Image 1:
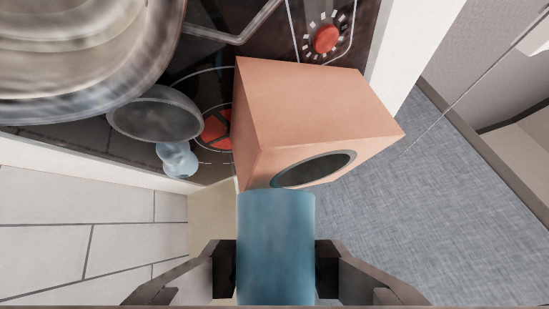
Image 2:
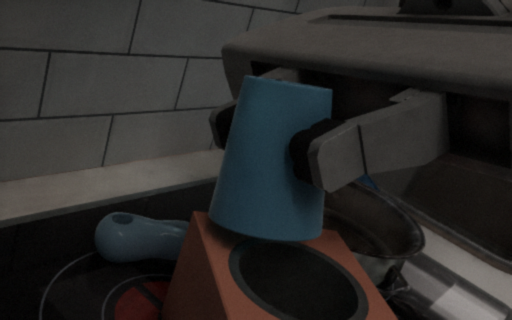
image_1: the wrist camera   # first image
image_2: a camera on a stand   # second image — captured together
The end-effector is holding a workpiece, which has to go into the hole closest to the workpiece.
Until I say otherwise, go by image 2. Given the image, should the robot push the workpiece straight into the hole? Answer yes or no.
No. Swing the workpiece's tail end 11 deg right and 11 deg to the near side, pivoting on its leading end. Shift the workpiece 18.9 mm right and 15.5 mm to the near side. Then guide it straight in.
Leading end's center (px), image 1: (275, 197)
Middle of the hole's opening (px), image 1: (312, 172)
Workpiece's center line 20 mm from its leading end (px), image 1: (275, 238)
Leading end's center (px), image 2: (264, 222)
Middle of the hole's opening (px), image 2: (298, 279)
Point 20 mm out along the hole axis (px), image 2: (319, 231)
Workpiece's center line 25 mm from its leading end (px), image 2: (276, 156)
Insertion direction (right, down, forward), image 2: [-0.31, 0.88, 0.37]
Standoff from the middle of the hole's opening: 7.7 mm
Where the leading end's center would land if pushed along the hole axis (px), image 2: (258, 239)
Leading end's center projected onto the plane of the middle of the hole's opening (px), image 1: (271, 184)
